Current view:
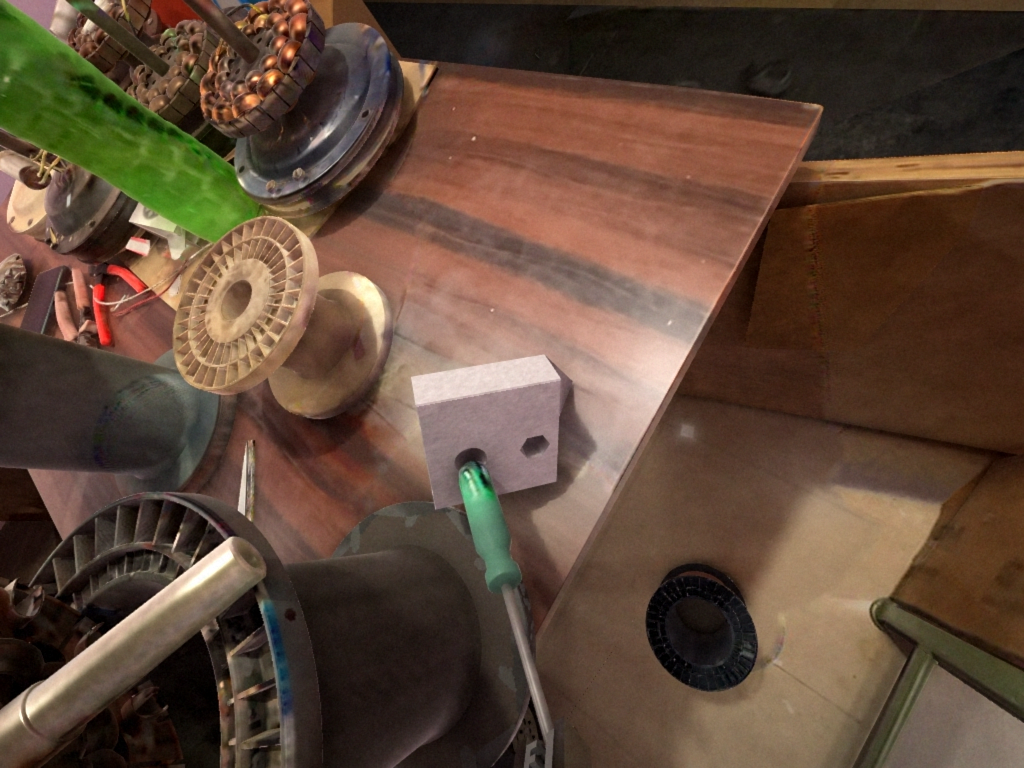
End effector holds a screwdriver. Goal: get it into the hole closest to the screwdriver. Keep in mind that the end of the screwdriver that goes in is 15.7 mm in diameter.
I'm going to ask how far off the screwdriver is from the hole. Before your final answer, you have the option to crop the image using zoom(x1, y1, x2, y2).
zoom(400, 390, 560, 550)
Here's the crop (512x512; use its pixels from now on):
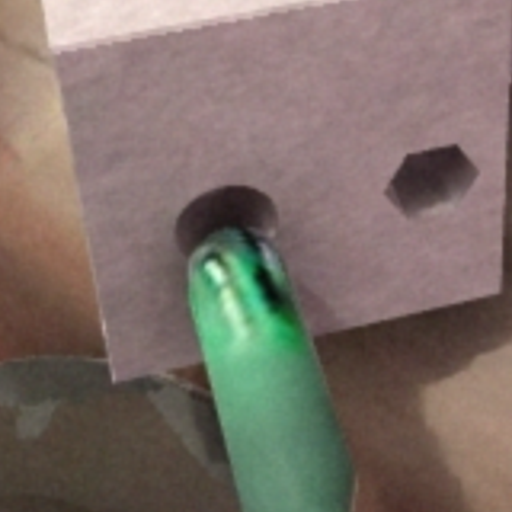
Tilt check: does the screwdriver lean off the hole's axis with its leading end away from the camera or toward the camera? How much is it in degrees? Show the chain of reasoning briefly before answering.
Leading end at (229,251)
30 mm back along its center line: (272,394)
If it were straight, that would be at (271,397)
The difference has a component of 2.0 px toward the camera
At about 4.61 px/mm, that's 2.0 / 4.61 = 0.4 mm
Its rear end leans asin(0.4 / 30) = 1° that way, so its leading end points away from the camera
Final answer: away, 1 degree
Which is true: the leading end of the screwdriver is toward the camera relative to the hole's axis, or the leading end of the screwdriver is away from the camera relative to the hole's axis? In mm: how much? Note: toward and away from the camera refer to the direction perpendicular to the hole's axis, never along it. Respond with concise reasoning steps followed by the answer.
Leading end at (229,251), hole at (226,226)
Gap along the axis ≈ 2.3 mm
Pushed straight in, it lands at (226,240)
Its miss has a component of 13.8 px away from the camera
Scale that way ≈ 4.53 px/mm
Offset = 13.8 / 4.53 = 3.0 mm
Final answer: away, 3.0 mm
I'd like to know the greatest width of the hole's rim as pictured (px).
108 px
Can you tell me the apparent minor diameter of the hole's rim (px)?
77 px
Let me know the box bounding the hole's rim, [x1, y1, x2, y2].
[173, 185, 278, 266]
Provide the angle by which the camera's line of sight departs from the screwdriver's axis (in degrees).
44 degrees
